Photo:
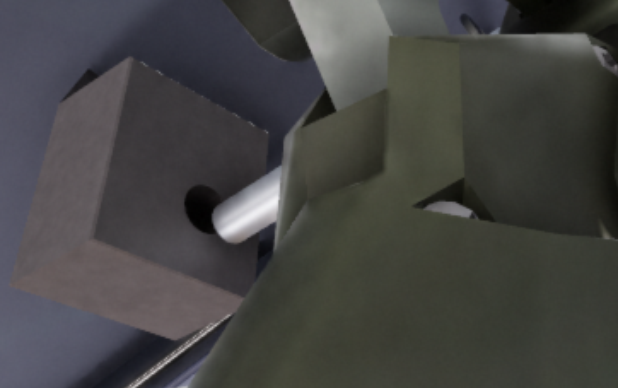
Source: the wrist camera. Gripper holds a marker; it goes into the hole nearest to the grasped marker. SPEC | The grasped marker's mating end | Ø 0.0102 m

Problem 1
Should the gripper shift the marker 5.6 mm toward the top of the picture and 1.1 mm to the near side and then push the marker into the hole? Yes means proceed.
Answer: No. Swing the marker's tail end 3.2° toward the bottom of the picture and 5.8° to the near side, pivoting on its leading end. Then make that move, and slide it straight in.
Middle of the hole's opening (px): x=206, y=209
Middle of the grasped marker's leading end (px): x=227, y=225
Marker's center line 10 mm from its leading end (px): x=258, y=205
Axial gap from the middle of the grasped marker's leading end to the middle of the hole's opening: 2.2 mm
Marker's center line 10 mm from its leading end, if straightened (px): x=256, y=209
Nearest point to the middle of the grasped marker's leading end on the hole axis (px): x=212, y=205
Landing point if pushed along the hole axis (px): x=220, y=228
